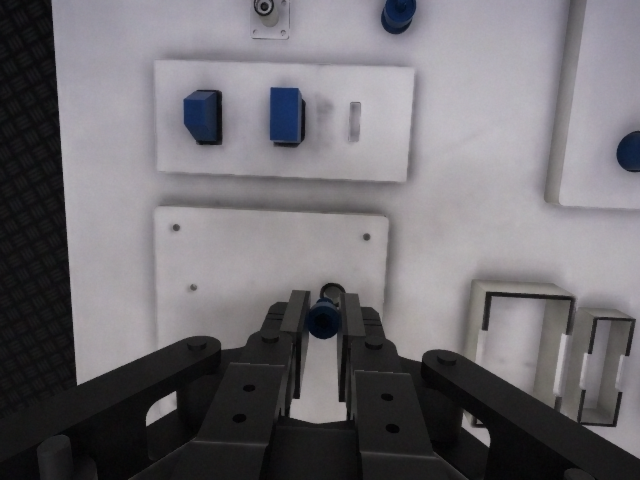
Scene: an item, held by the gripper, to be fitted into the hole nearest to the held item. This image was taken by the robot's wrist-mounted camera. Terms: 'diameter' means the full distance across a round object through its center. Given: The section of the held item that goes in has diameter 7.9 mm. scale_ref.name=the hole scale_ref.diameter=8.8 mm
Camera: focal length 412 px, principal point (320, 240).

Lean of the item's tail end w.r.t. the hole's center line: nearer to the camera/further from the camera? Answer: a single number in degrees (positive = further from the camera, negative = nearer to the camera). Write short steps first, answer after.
If it were straight, the item would be seen about 19° from end-on
It's seen about 12° from end-on
Its tail end leans 19 - 12 = 7° nearer to the camera, so its leading end points further from the camera
So: -7
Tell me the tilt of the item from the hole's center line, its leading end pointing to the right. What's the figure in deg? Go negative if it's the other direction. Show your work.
Leading end at (324, 306)
20 mm back along its center line: (323, 317)
If it were straight, that would be at (322, 323)
The difference has a component of 0.6 px to the right
At about 2.63 px/mm, that's 0.6 / 2.63 = 0.2 mm
Its tail end leans asin(0.2 / 20) = 1° that way, so its leading end points to the left
So: -1
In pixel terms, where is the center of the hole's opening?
(332, 295)
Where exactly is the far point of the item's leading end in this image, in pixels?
(323, 315)
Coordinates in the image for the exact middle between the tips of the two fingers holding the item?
(323, 323)
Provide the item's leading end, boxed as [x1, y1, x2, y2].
[315, 297, 333, 315]
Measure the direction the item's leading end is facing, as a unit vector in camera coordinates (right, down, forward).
[0.03, -0.06, 1.00]
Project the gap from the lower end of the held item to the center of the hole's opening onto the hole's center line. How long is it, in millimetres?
20.7 mm
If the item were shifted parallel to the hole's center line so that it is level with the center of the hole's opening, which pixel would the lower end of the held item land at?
(326, 291)
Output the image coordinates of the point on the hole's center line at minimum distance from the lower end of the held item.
(332, 310)
